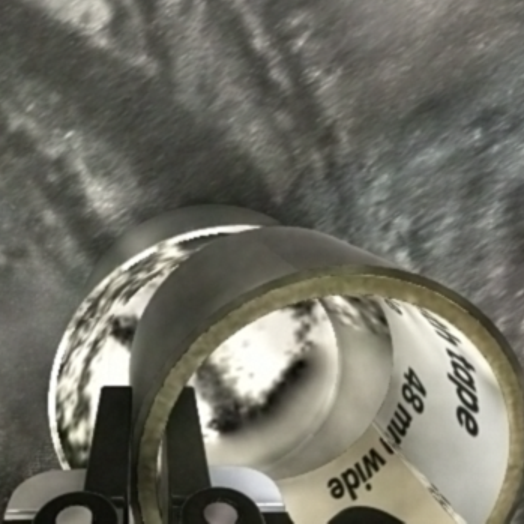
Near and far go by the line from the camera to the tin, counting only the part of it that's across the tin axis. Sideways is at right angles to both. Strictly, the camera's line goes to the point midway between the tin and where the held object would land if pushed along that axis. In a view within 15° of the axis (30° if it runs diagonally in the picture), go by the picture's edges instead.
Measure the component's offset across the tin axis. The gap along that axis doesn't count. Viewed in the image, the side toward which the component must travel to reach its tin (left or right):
Left
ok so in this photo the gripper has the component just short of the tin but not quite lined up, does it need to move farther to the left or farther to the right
farther to the left
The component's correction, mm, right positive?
-16 mm
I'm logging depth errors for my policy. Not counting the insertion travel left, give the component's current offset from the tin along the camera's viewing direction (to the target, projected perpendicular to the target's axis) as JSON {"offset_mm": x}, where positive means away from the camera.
{"offset_mm": -10}
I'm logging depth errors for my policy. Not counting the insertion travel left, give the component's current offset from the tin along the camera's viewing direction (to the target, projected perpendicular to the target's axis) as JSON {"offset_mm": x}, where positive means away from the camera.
{"offset_mm": -10}
